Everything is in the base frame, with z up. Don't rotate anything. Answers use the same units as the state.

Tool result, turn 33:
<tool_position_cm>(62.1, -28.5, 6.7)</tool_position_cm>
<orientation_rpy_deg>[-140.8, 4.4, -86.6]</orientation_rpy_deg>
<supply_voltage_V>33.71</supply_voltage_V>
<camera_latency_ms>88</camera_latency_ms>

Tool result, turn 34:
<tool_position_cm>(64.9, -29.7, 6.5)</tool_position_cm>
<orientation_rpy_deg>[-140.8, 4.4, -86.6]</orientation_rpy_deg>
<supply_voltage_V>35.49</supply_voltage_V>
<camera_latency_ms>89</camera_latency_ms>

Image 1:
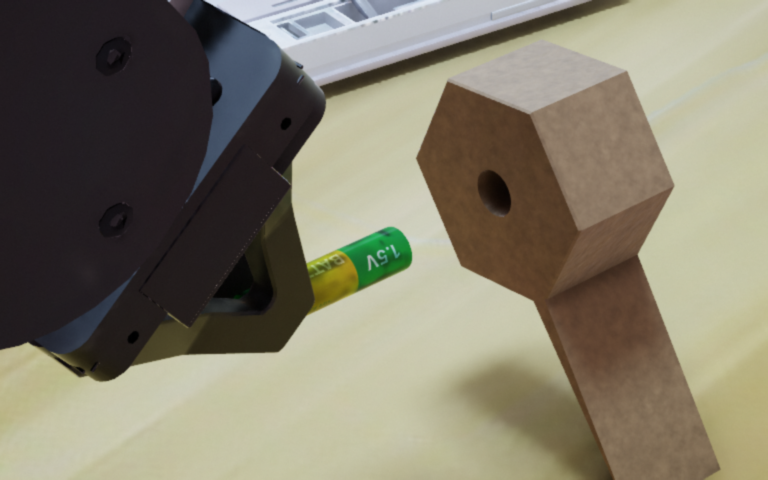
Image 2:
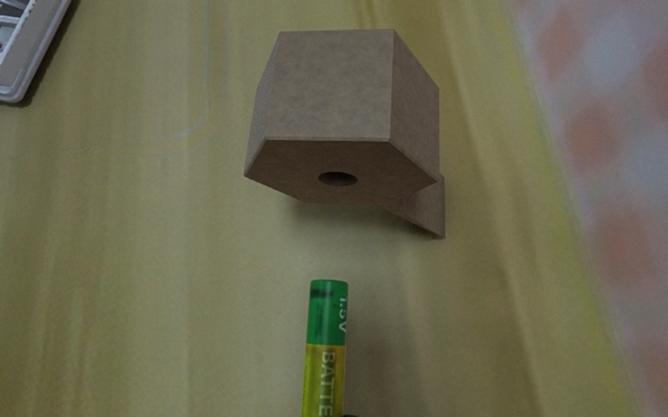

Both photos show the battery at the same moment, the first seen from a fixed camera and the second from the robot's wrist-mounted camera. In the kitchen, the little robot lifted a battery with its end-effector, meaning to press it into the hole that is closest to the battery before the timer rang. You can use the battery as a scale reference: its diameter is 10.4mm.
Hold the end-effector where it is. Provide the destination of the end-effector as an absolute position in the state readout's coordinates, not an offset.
(64.9, -29.7, 6.5)
